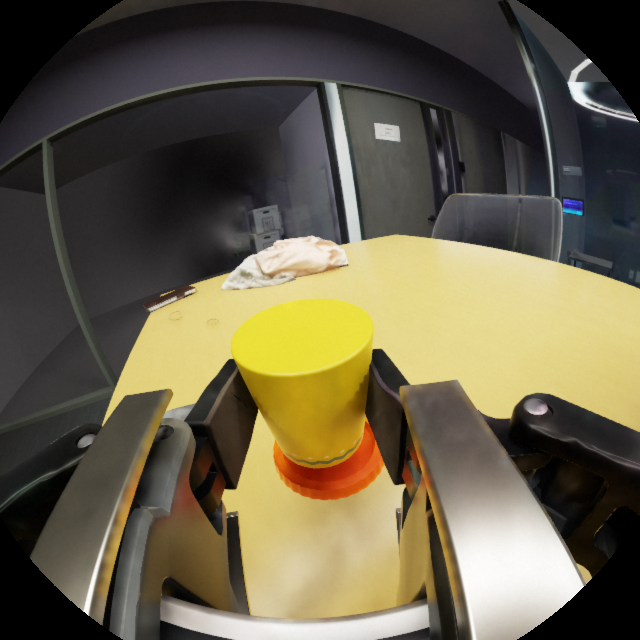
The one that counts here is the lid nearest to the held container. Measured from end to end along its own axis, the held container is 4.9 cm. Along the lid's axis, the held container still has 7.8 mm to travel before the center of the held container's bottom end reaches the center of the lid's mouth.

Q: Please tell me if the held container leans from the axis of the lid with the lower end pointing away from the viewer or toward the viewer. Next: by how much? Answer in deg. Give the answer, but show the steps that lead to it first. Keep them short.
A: Lower end at (320, 432)
30 mm back along its center line: (309, 377)
If it were straight, that would be at (306, 374)
The difference has a component of 3.3 px toward the viewer
At about 1.77 px/mm, that's 3.3 / 1.77 = 1.9 mm
Its tail end leans asin(1.9 / 30) = 4° that way, so its lower end points away from the viewer
Answer: Away, 4°

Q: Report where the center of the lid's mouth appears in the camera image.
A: (327, 441)

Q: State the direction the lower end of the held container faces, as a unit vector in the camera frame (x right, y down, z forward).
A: [0.12, 0.88, 0.47]

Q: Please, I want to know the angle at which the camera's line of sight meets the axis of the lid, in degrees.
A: 39°

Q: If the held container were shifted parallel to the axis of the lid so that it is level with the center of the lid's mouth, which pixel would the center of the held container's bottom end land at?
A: (323, 443)
